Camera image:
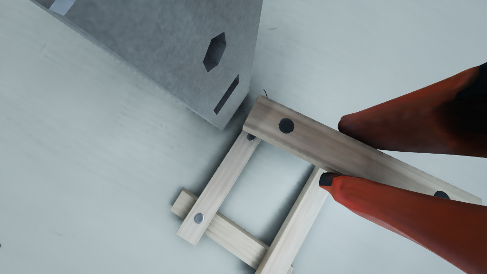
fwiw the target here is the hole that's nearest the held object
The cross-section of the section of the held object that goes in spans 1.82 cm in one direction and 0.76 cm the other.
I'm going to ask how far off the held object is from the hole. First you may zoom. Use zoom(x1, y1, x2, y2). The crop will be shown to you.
zoom(190, 20, 420, 250)
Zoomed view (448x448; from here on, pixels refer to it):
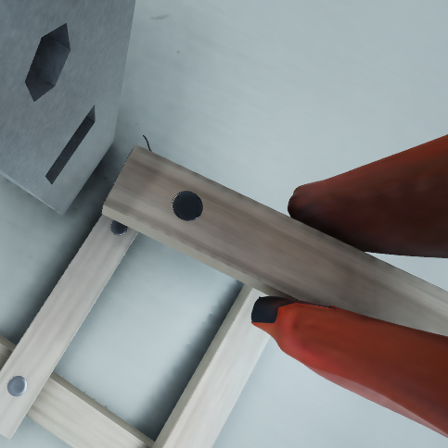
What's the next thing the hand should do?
Tilt the held object's rear end 8 degrees down in the image, pivoting on its leading end. Twist it 11 degrees counterclockwise, as seen from its rear end. Shift the held object 2.9 mm away from the camera. Then push it straight in.
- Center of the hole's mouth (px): (71, 146)
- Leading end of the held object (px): (117, 179)
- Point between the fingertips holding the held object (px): (296, 267)
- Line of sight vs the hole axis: 76 degrees
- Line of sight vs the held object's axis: 85 degrees
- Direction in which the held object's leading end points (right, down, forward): [-0.90, -0.44, 0.05]
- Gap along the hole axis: 14.9 mm
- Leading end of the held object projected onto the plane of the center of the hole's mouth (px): (68, 146)
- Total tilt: 8 degrees
